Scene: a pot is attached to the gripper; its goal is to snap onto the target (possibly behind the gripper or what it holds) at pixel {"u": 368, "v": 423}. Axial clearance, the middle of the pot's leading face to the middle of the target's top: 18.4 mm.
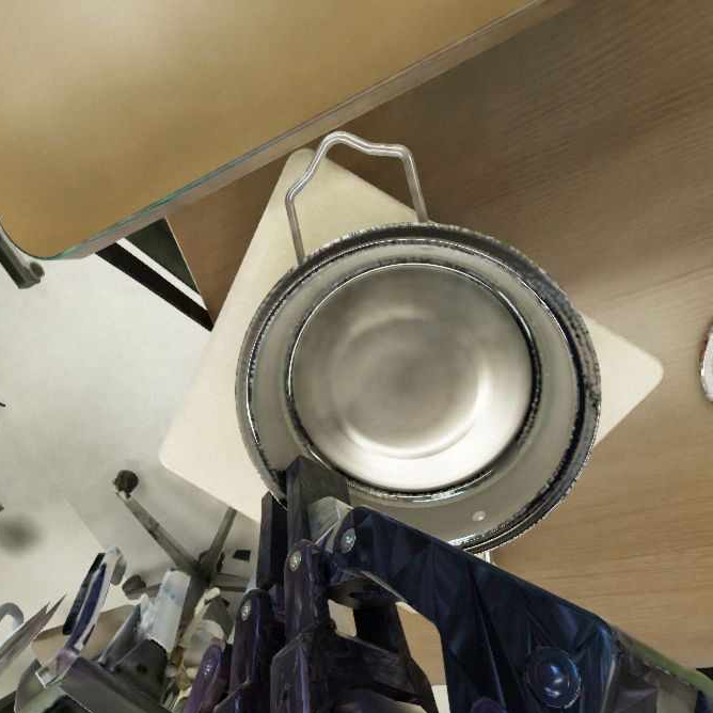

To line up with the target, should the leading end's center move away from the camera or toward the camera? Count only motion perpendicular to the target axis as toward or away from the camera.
Away
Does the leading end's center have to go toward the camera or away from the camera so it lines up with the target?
Away
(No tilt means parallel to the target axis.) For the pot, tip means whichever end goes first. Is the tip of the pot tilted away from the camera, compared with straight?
Yes
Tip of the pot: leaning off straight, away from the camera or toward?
Away
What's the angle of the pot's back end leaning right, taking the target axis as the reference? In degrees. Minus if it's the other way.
-4
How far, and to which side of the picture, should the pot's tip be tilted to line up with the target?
4° to the left
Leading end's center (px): [402, 387]
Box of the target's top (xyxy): [152, 137, 676, 619]
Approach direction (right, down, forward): [0.21, -0.36, 0.91]
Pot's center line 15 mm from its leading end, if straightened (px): [403, 402]
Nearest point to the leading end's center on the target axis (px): [365, 442]
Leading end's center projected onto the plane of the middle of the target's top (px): [402, 372]
